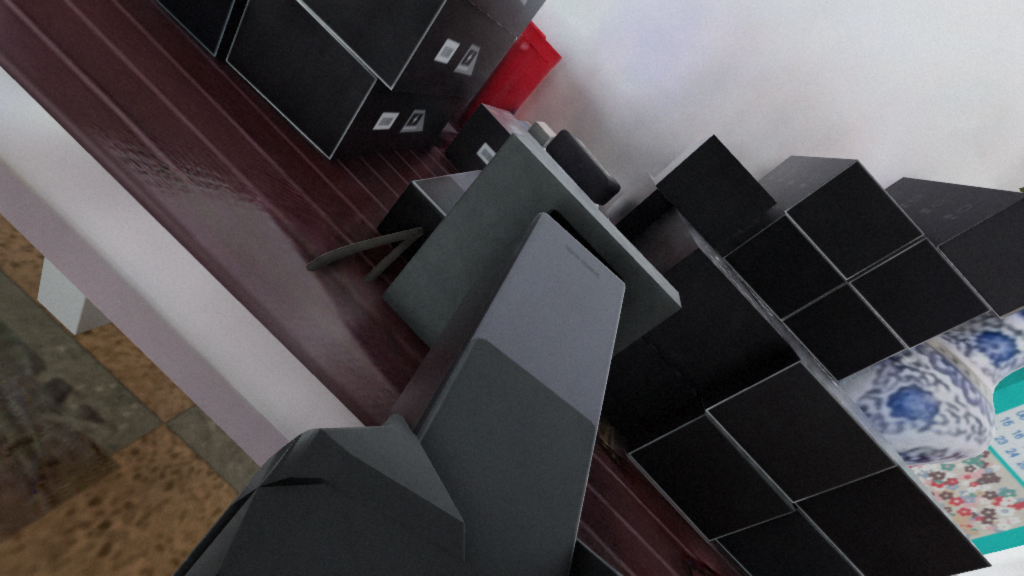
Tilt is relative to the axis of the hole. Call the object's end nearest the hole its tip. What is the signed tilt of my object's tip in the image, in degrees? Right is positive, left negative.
2°
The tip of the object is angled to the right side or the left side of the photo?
It is angled to the right side.
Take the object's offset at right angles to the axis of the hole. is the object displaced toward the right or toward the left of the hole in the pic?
toward the right
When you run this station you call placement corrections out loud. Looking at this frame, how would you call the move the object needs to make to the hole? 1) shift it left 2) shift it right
1
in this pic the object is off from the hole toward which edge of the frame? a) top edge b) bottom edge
a
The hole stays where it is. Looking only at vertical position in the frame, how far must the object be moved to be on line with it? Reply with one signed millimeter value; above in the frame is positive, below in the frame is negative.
-6 mm
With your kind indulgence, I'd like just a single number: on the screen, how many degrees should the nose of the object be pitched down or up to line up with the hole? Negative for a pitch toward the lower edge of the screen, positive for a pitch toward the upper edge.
-21°
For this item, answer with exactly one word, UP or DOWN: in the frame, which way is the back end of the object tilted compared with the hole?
DOWN
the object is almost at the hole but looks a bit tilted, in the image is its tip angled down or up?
its tip is angled up.
